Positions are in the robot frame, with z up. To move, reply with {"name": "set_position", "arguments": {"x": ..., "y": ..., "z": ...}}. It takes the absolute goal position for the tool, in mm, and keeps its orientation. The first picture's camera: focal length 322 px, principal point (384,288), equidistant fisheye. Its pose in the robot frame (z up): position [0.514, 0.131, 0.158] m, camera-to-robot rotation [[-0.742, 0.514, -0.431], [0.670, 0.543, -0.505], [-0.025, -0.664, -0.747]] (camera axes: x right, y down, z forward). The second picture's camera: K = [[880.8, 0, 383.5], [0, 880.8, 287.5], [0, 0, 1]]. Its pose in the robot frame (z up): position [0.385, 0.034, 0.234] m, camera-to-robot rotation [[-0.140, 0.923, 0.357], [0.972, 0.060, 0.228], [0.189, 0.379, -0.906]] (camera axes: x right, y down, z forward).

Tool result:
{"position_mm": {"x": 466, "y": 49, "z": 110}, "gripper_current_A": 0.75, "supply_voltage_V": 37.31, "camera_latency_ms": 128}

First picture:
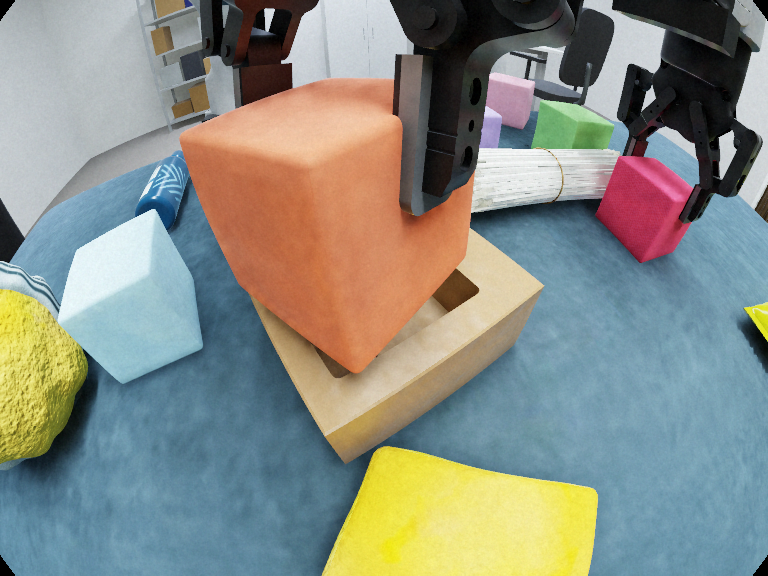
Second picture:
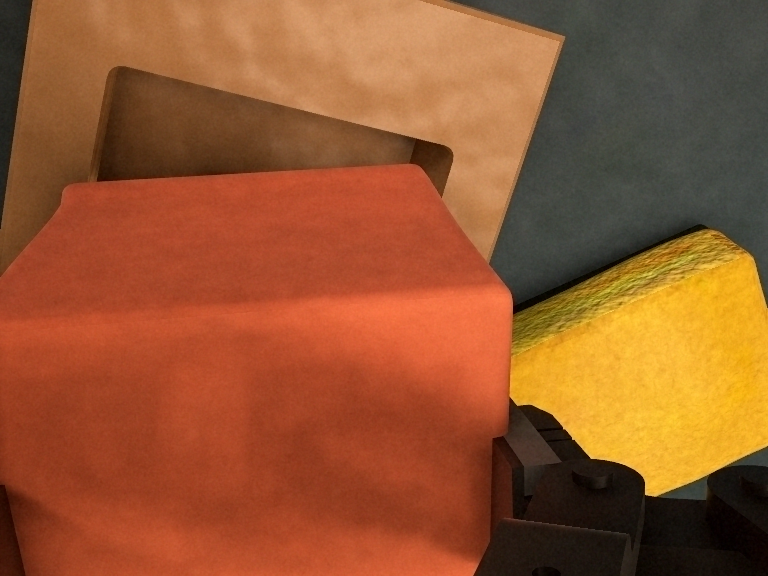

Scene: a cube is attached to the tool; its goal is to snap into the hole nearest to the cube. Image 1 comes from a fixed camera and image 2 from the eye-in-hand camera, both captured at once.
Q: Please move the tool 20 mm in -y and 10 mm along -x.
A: {"name": "set_position", "arguments": {"x": 456, "y": 29, "z": 110}}
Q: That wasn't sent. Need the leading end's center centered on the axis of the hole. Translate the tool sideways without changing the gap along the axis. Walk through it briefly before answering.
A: Now at {"x": 466, "y": 49, "z": 110}
Move by {"x": -9, "y": -2, "z": 0}
x: 466 - 9 = 457
y: 49 - 2 = 47
z: 110 + 0 = 110
So: {"name": "set_position", "arguments": {"x": 457, "y": 47, "z": 110}}
